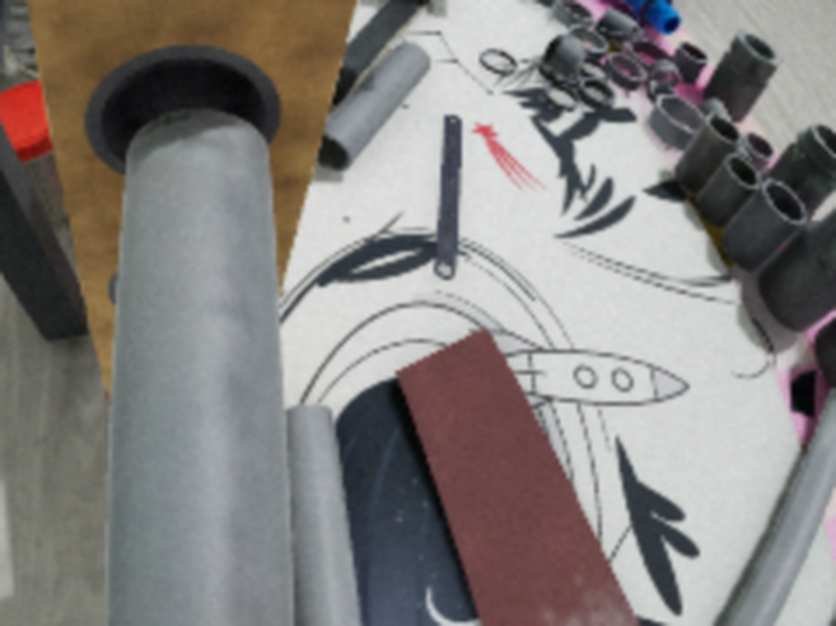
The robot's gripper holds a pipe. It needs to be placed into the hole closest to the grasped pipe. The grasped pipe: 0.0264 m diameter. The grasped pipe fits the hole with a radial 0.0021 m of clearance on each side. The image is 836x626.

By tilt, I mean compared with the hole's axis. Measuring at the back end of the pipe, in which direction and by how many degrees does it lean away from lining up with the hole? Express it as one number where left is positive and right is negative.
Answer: +5.2°
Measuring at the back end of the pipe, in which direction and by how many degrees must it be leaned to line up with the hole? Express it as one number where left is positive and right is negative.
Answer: -5.2°
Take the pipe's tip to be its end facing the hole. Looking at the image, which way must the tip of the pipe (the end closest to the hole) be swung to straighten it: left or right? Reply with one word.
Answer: left
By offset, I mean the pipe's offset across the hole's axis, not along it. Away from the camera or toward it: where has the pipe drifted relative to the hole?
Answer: Away from it
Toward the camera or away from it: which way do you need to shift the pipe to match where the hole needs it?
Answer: Toward
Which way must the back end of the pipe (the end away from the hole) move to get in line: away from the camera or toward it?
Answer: Toward it
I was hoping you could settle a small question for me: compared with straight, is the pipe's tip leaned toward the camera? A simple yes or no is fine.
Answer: Yes
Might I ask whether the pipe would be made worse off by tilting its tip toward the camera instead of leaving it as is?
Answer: Yes
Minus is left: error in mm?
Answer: 1.9 mm
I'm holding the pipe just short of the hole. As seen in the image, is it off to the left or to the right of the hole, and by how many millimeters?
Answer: To the right, 1.9 mm
